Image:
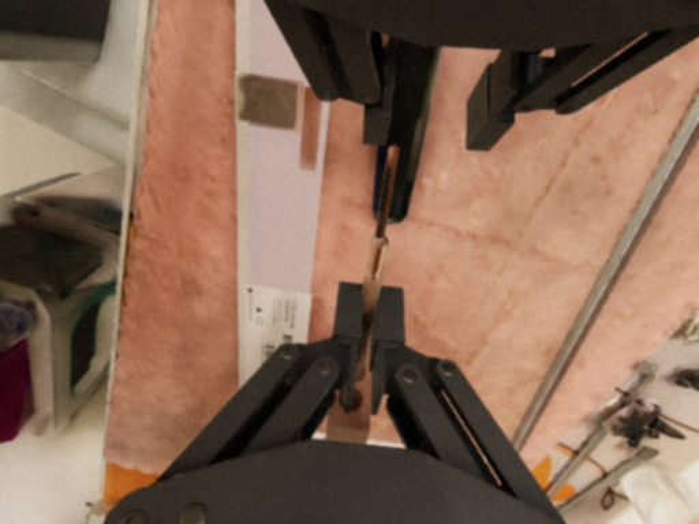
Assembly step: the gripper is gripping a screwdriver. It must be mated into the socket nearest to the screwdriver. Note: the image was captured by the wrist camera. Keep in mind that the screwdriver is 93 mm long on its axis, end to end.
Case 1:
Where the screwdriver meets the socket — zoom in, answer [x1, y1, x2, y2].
[270, 310, 410, 450]
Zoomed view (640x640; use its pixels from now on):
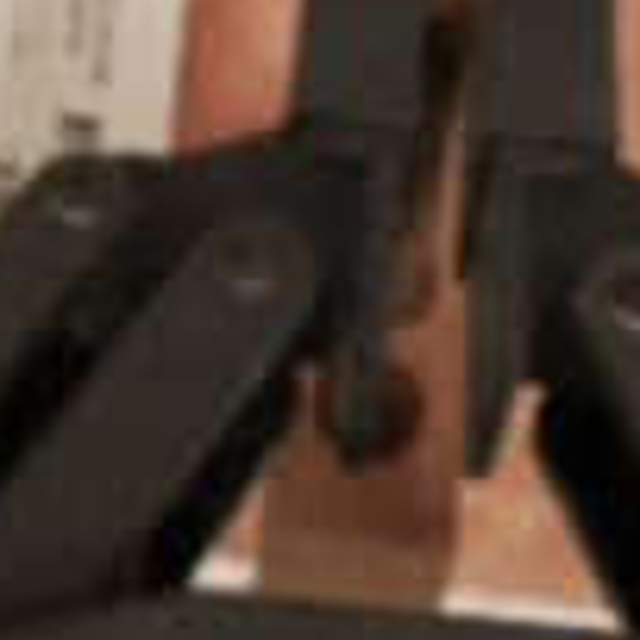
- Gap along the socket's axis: 0.029 m
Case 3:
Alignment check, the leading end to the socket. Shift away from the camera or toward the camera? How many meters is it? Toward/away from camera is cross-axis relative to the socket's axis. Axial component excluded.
Away, 0.003 m
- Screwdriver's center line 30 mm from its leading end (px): (433, 78)
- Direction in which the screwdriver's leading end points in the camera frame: [-0.08, 0.72, 0.69]
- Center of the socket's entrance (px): (369, 405)
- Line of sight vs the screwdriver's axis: 30 degrees
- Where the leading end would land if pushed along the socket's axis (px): (367, 437)
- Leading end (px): (395, 287)
